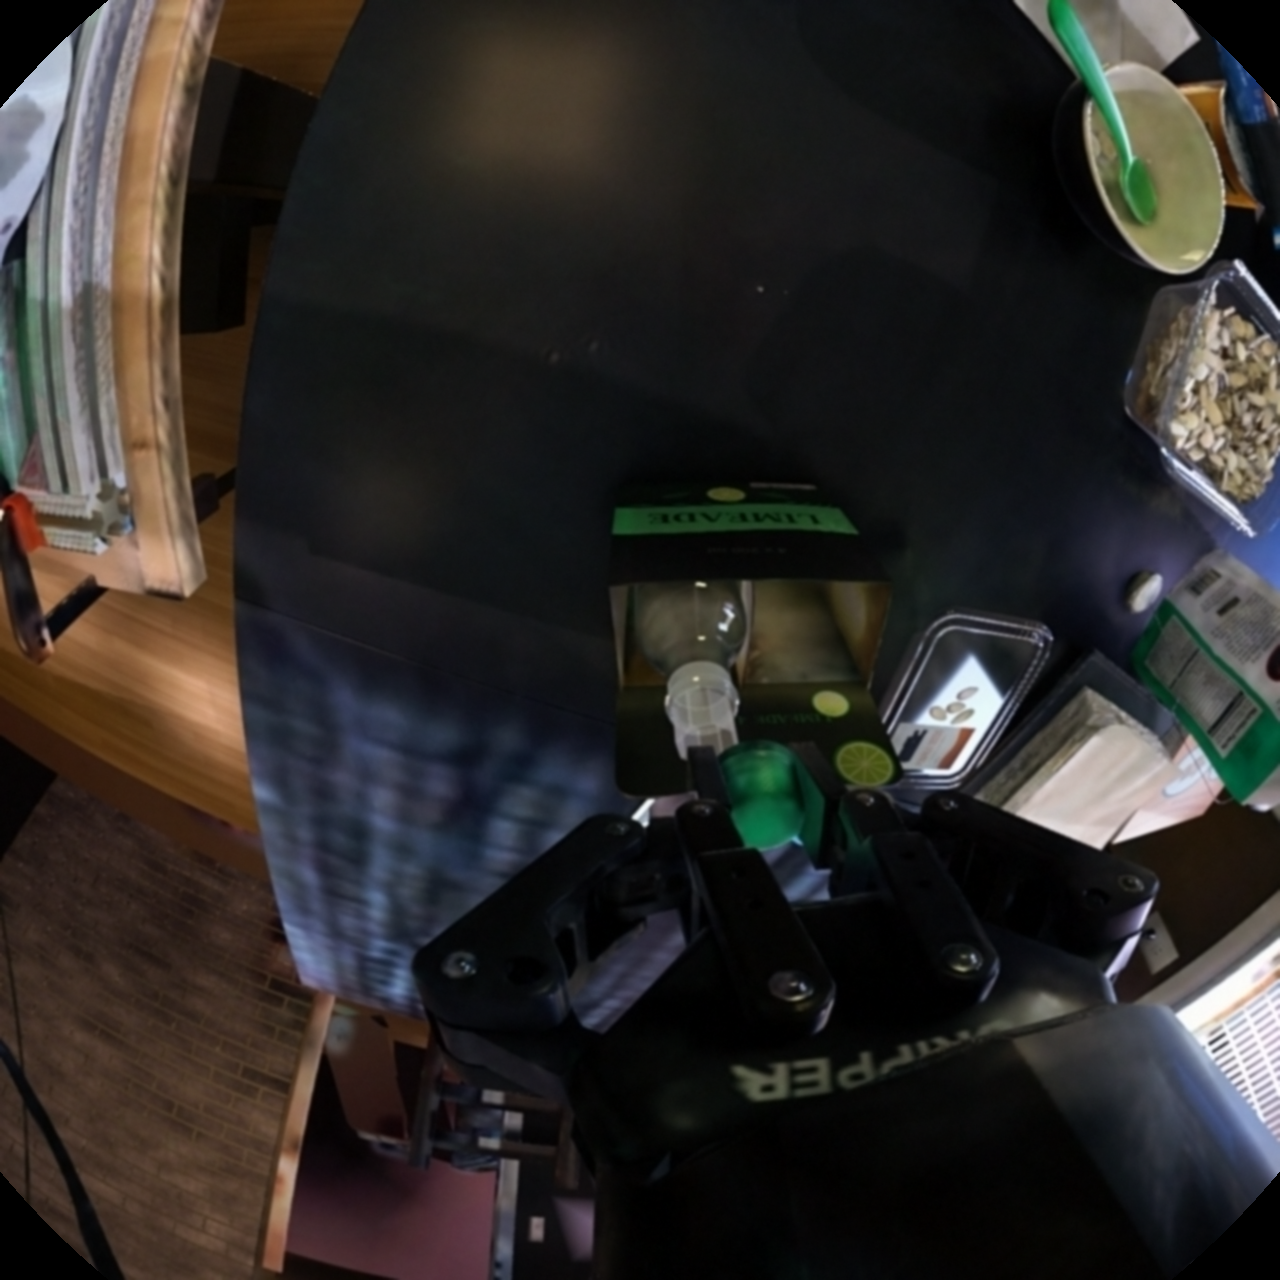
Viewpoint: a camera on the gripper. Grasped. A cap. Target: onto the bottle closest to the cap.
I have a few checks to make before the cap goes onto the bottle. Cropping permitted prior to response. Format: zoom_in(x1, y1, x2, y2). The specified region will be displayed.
zoom_in(590, 560, 880, 850)
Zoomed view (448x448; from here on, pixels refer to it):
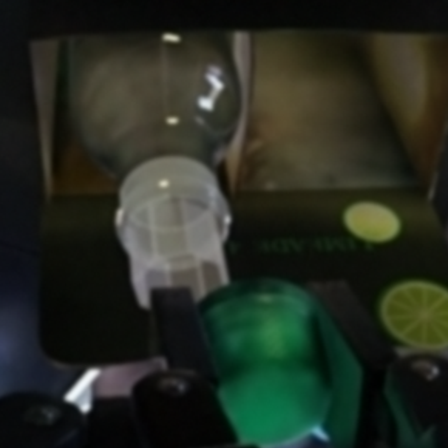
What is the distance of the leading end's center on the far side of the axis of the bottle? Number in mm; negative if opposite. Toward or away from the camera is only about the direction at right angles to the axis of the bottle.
-7.2
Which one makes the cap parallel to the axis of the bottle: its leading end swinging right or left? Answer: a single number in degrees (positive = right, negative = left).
-1
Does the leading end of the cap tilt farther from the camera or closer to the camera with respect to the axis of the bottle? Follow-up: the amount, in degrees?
1 deg farther
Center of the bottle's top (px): [181, 284]
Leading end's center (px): [250, 324]
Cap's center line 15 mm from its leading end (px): [261, 386]
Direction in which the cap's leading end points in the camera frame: [0.00, -0.57, 0.82]
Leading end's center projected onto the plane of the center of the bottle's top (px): [235, 250]
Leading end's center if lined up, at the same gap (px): [191, 358]
